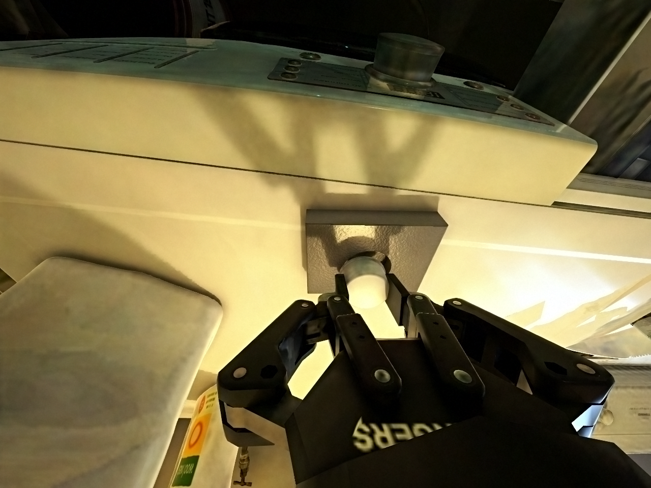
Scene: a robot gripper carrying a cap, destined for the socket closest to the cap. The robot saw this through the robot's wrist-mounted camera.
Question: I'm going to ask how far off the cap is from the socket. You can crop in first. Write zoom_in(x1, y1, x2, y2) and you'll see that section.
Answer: zoom_in(320, 240, 420, 340)
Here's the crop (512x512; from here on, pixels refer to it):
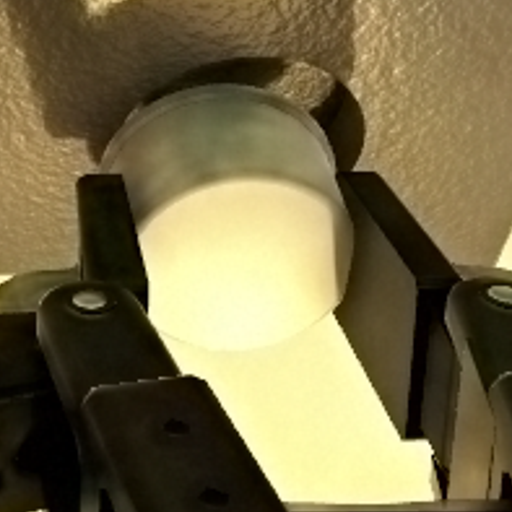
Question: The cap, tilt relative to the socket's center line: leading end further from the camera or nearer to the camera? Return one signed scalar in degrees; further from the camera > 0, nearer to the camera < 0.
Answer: 10.1
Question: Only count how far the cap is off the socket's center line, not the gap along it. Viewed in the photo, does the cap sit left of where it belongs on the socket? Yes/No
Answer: Yes
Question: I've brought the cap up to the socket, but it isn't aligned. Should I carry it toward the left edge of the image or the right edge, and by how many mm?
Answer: The right edge, 5.1 mm
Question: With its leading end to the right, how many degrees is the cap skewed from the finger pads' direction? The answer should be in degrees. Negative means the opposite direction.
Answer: -0.3
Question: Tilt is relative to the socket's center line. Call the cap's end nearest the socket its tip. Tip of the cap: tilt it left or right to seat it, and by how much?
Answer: Right by 1.9°
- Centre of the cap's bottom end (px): (214, 181)
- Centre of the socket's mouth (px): (240, 148)
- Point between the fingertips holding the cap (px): (223, 228)
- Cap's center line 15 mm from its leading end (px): (230, 244)
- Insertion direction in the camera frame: [-0.02, -0.63, 0.77]
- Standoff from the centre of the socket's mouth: 6.2 mm
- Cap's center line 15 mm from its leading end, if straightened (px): (230, 256)
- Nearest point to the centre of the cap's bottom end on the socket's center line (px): (246, 176)
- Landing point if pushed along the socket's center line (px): (209, 153)
